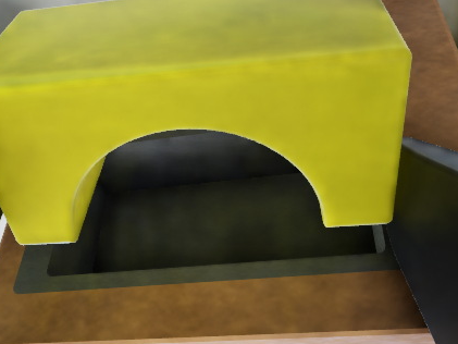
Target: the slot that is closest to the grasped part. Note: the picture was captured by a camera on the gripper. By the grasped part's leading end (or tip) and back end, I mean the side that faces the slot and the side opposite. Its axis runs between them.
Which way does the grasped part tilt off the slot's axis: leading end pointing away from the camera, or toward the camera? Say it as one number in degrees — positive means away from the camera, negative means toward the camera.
-11
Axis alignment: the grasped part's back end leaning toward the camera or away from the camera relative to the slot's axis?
Away
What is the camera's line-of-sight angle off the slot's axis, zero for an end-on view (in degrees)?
37°
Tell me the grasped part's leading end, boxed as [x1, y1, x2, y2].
[17, 120, 395, 249]
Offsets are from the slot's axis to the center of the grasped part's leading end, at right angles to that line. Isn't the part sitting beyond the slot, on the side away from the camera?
No
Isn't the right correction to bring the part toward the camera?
No
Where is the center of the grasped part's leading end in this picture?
(202, 179)
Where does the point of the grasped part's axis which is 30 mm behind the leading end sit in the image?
(177, 25)
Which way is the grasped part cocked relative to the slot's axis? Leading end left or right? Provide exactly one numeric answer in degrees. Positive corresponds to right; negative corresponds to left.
-10
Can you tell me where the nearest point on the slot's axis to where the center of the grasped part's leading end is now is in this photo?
(197, 169)
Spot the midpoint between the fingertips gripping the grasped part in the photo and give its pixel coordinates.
(204, 151)
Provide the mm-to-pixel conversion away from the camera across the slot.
4.1
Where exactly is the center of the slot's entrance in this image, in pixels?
(207, 192)
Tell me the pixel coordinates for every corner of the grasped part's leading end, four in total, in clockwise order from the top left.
(63, 143), (357, 120), (395, 229), (17, 249)
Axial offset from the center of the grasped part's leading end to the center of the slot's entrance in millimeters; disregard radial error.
8 mm
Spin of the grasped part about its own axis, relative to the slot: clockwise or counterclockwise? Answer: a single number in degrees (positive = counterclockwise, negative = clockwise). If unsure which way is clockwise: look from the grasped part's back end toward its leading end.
+2
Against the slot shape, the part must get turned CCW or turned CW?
CW
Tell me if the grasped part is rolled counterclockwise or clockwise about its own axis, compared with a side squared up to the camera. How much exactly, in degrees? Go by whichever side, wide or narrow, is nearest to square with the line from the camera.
Clockwise, 9°
